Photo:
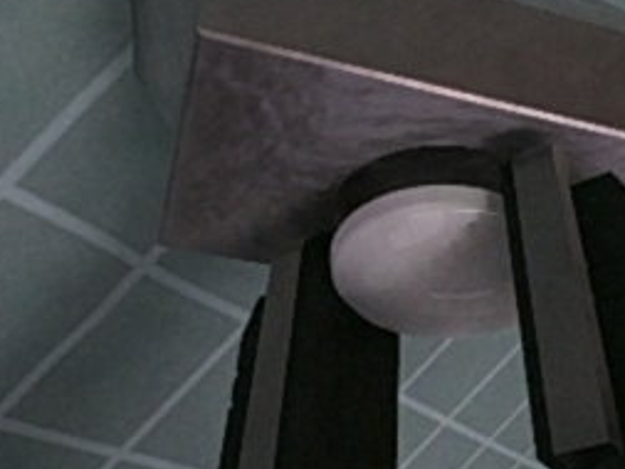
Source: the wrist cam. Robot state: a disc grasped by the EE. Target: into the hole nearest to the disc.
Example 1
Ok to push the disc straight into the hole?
No. Tilt the disc's tail end 5.5 deg farther from the camera, pivoting on its leading end. Shift the disc 2.6 mm farther from the camera. Then guide it straight in.
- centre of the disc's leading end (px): [443, 229]
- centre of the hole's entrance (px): [439, 213]
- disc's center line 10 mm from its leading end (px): [443, 291]
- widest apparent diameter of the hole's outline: 214 px
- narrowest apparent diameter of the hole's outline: 122 px
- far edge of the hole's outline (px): [441, 268]
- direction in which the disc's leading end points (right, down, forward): [0.03, -0.70, 0.71]
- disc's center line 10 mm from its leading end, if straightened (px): [445, 295]
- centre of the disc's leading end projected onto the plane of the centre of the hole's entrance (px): [441, 202]
